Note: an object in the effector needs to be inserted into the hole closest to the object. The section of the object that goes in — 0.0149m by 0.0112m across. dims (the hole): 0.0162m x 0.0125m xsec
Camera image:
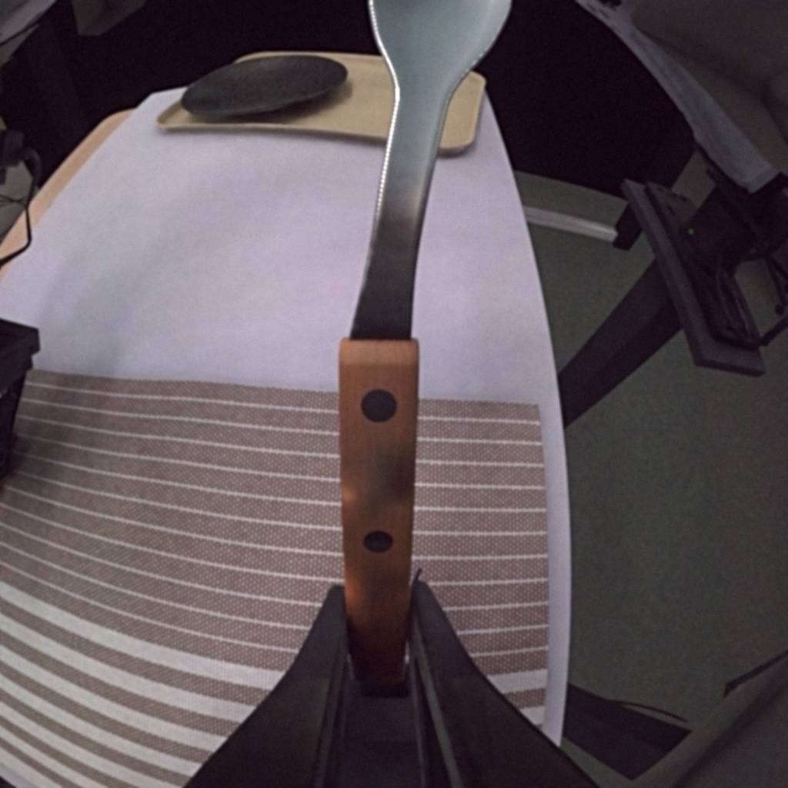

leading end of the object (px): (377, 670)
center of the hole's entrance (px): (384, 684)
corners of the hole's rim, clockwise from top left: (360, 670), (408, 671), (410, 698), (358, 697)
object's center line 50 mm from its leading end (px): (380, 557)
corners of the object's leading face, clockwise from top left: (354, 655), (401, 657), (401, 685), (352, 684)
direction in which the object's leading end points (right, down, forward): [-0.04, 0.93, 0.36]
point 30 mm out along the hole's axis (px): (387, 620)
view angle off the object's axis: 29 deg
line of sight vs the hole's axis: 40 deg
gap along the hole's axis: 15.2 mm
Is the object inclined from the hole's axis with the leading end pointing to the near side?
no
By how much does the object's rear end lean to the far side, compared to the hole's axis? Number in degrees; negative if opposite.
-13
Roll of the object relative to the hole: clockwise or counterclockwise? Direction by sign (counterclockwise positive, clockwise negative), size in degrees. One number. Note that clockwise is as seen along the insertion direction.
0
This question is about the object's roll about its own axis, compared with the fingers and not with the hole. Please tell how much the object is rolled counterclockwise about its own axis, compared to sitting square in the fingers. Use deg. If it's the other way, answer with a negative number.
-2
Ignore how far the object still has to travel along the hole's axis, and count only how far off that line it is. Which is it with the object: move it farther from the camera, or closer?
Move it farther from the camera, 7.2 mm.
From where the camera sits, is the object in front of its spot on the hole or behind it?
in front
